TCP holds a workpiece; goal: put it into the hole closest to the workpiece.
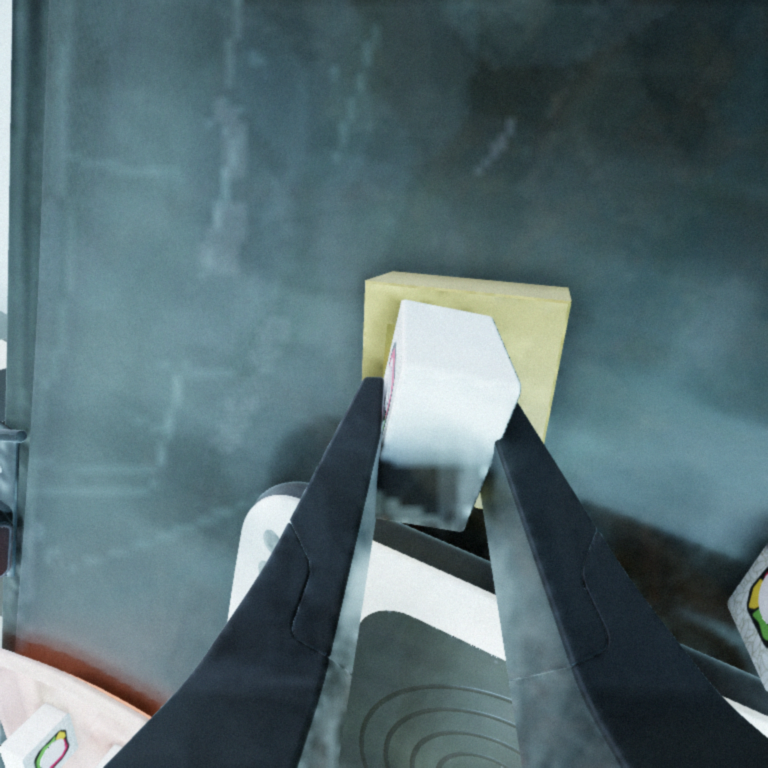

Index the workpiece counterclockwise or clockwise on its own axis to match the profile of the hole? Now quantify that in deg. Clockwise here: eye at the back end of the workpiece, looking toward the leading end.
10.1 deg counterclockwise
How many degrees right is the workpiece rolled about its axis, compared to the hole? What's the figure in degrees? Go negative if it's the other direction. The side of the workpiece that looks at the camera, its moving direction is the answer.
10.1
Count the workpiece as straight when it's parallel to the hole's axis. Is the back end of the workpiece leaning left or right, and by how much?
Right, 16.7°
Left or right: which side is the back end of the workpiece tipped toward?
Right
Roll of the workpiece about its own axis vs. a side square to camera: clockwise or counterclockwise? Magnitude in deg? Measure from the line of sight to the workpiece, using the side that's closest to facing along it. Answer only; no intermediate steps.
18.6 deg clockwise
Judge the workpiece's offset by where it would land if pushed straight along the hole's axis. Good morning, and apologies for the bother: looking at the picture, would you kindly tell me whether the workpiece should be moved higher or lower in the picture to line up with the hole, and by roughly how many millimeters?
Lower, by 10.0 mm
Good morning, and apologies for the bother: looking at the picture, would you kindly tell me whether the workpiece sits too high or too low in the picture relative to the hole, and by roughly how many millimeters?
Too high, by 10.0 mm
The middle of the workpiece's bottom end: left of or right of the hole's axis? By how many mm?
4.9 mm right
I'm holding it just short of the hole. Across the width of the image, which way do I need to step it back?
To the left.
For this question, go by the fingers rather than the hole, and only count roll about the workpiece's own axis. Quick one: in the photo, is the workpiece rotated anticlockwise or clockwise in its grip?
It's rotated clockwise in its grip.
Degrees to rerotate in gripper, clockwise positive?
-11.1°
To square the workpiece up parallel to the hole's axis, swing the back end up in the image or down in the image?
up
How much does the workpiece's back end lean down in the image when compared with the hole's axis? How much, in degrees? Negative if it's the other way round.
11.6
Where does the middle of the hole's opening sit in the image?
(419, 394)
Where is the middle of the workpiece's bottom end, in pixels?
(427, 375)
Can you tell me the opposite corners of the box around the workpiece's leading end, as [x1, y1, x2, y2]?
[372, 296, 491, 440]
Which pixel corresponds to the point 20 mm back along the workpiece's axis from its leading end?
(432, 425)
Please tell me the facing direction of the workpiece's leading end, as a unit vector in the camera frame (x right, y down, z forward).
[0.03, -0.52, 0.85]
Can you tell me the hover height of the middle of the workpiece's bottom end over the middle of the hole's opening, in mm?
12.4
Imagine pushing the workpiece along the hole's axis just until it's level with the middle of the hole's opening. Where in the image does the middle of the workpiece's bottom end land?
(438, 361)
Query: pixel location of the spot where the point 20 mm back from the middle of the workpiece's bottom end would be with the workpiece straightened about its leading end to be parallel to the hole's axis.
(403, 405)
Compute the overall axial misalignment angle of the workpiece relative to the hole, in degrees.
20.5
